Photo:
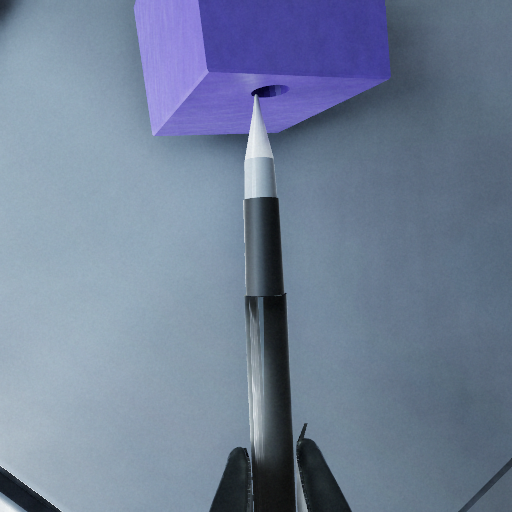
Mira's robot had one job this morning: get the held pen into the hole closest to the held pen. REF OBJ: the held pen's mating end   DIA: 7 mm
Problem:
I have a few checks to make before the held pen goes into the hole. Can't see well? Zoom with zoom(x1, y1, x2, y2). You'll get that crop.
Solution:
zoom(190, 40, 360, 210)
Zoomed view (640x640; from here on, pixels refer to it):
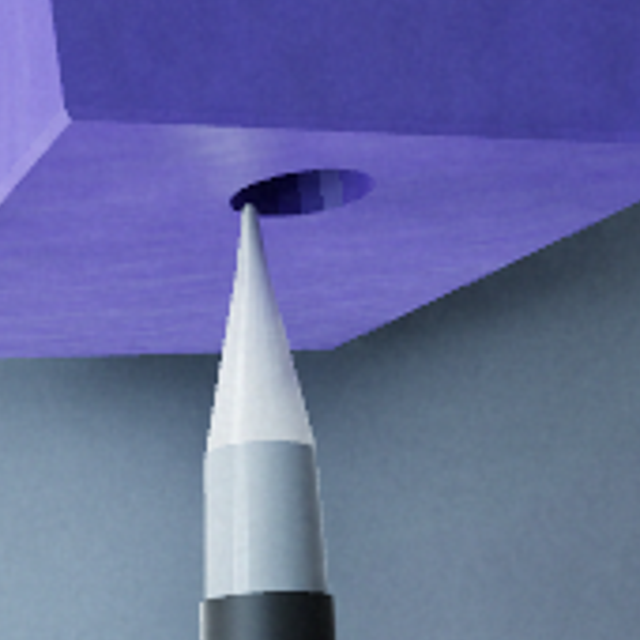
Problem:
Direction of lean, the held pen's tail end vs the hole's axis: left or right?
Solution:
left
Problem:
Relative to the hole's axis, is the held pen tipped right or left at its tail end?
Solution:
left
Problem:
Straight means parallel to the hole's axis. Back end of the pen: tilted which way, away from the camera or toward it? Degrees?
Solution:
Toward the camera, 6°
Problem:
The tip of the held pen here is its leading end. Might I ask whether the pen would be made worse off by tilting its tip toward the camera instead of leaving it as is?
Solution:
No
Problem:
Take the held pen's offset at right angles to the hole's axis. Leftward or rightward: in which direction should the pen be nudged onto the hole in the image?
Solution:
Rightward
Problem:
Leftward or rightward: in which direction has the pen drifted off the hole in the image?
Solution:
Leftward
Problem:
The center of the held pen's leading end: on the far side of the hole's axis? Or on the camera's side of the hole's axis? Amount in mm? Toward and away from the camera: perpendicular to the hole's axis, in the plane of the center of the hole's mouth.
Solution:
far side, 0.1 mm
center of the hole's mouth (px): (302, 193)
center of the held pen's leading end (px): (249, 207)
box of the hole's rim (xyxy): [229, 168, 375, 216]
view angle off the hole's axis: 74°
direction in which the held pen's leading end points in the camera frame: [-0.04, -1.00, -0.02]
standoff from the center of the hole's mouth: 0.3 mm
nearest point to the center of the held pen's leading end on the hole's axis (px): (303, 199)
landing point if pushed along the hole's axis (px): (249, 202)
